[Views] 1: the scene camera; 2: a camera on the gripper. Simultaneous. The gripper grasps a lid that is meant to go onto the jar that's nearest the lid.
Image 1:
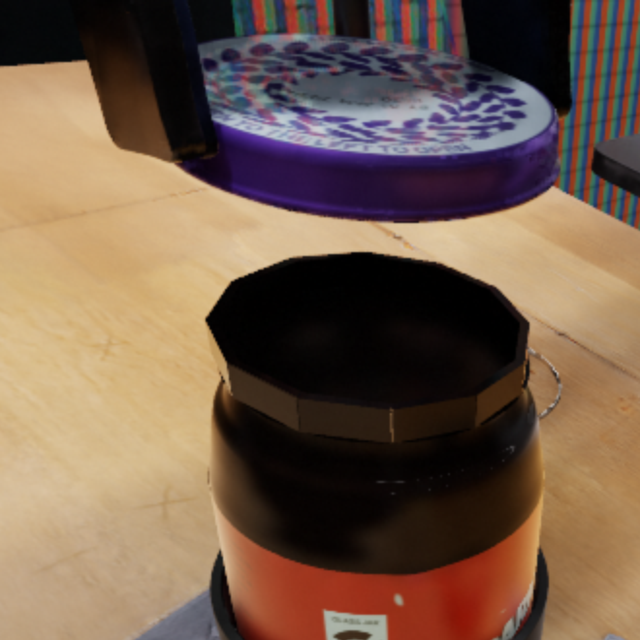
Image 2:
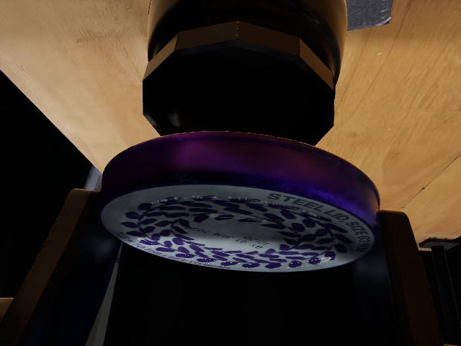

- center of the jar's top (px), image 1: x=377, y=320
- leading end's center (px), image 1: x=370, y=145
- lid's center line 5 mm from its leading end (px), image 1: x=368, y=114
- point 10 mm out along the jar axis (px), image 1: x=375, y=272
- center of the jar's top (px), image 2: x=236, y=120
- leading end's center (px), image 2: x=237, y=207
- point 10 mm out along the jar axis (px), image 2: x=234, y=146
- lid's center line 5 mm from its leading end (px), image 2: x=235, y=226
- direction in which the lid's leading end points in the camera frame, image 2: [0.09, -0.87, 0.48]
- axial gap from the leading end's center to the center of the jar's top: 31.2 mm
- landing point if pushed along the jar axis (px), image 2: x=245, y=111
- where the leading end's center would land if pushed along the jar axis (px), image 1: x=375, y=307
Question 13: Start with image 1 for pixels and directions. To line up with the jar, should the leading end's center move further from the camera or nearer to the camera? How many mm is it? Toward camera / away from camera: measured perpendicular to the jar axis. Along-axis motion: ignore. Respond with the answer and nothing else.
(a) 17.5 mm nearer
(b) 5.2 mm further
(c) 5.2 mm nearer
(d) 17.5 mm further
c
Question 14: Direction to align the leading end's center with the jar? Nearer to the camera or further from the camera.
nearer
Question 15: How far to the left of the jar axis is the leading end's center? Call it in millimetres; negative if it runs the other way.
0.2
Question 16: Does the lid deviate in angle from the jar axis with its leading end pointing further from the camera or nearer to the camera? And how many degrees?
nearer, 1°
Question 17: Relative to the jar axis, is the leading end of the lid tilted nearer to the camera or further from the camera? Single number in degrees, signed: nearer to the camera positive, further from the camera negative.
1
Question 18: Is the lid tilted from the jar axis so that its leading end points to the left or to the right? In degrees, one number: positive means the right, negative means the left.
1
